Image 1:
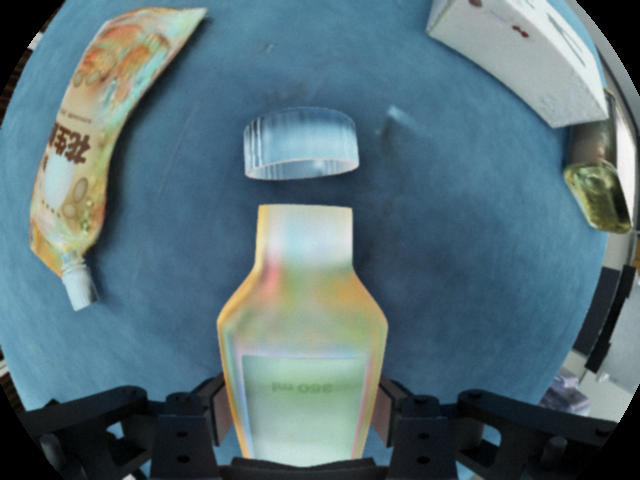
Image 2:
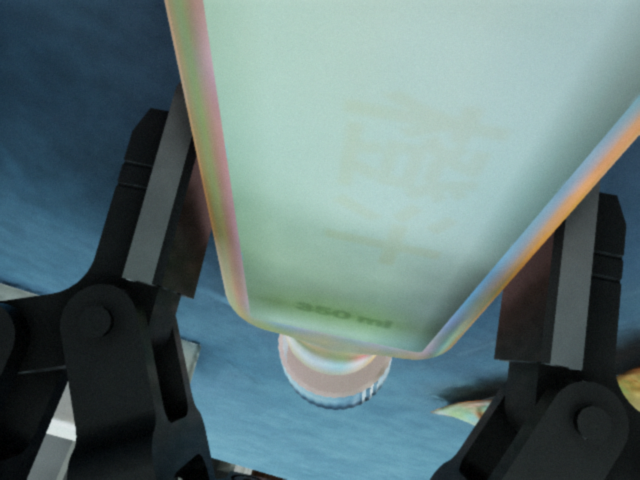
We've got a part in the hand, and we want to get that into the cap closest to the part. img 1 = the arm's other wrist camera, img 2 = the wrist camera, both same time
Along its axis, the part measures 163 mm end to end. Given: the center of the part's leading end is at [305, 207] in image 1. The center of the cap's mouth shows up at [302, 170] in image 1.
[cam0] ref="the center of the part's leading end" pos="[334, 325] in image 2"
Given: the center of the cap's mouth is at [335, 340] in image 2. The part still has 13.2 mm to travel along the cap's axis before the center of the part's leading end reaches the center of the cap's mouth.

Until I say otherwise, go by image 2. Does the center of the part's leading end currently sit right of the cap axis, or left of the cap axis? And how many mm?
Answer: 0 mm

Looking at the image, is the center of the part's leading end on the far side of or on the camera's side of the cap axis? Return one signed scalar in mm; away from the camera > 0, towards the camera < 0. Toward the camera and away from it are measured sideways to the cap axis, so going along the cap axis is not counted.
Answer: 0

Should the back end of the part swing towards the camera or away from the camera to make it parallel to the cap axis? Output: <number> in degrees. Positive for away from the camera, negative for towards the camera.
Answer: 3

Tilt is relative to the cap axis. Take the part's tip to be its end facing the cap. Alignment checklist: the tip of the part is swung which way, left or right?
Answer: left

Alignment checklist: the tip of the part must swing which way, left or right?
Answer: right
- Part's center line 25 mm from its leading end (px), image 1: [303, 275]
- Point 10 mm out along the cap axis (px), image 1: [304, 198]
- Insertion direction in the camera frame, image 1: [-0.08, -0.99, -0.12]
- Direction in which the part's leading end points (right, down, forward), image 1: [0.04, -1.00, -0.09]
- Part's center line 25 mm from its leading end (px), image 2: [342, 294]
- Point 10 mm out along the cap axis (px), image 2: [335, 328]
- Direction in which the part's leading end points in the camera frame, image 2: [-0.07, 0.50, 0.86]
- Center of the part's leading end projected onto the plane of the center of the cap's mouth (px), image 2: [335, 340]
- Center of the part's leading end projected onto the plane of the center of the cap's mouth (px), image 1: [302, 170]
